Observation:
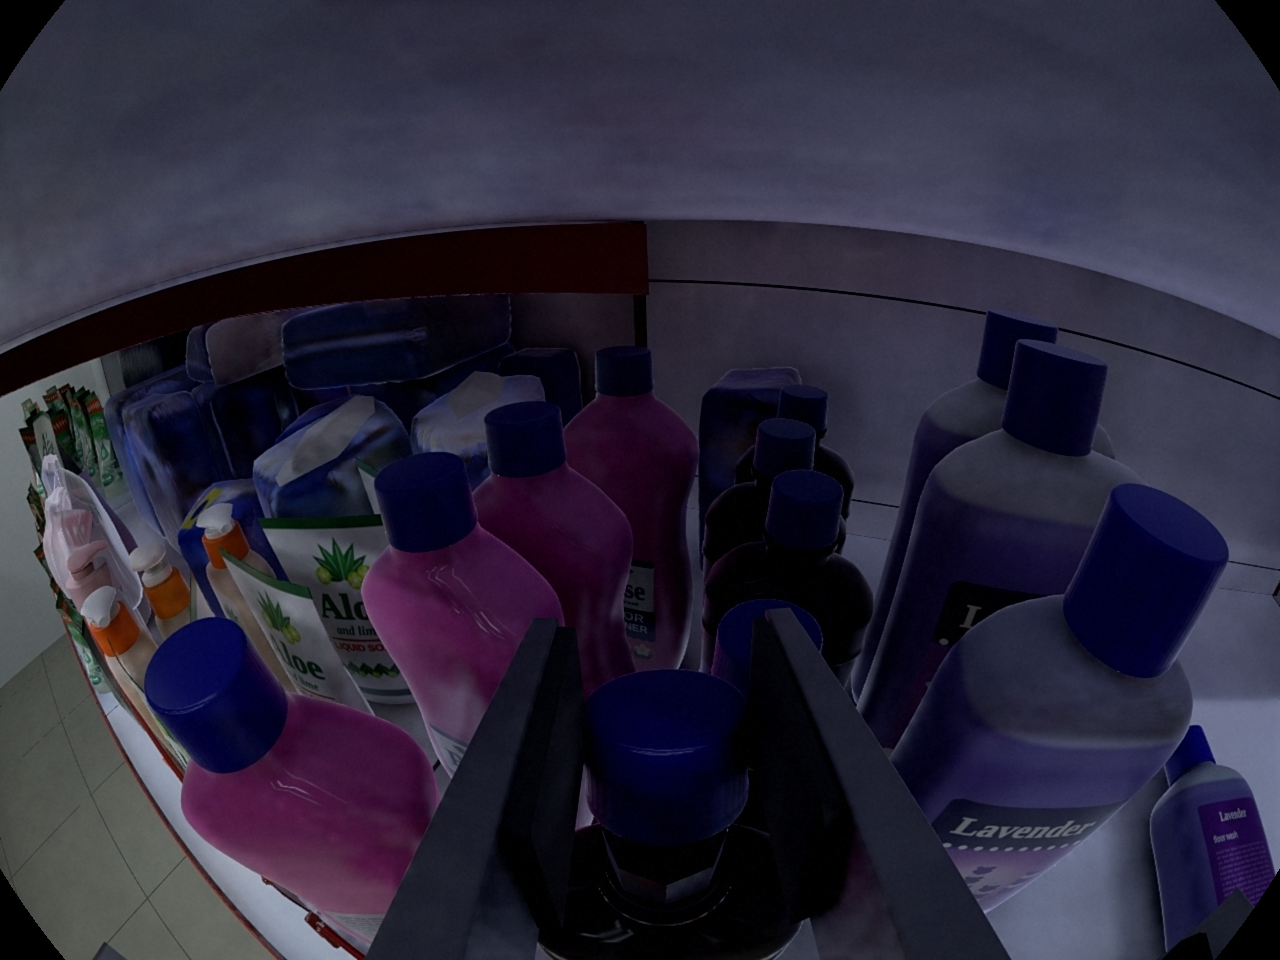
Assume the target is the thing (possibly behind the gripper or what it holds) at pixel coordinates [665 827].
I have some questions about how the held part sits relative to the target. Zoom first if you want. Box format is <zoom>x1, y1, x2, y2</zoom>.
<zoom>520, 630, 820, 930</zoom>
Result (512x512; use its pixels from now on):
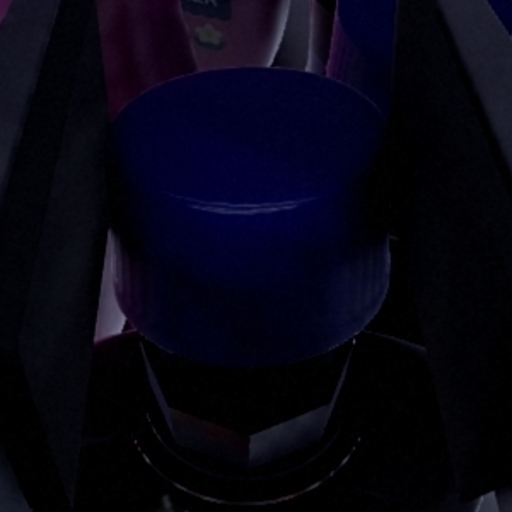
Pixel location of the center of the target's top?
[248, 337]
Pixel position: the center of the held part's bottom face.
[250, 274]
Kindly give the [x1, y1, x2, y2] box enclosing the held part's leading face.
[113, 198, 389, 368]
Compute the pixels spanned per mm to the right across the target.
9.4
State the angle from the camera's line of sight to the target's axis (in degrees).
24°
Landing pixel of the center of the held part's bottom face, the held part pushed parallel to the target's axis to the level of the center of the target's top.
[250, 304]
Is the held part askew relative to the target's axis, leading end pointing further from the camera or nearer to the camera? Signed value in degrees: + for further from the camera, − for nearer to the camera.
-21
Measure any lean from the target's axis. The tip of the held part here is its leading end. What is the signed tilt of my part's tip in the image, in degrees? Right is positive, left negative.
2°
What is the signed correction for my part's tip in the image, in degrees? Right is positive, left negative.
-2°
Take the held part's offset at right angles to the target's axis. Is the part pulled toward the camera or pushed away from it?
pushed
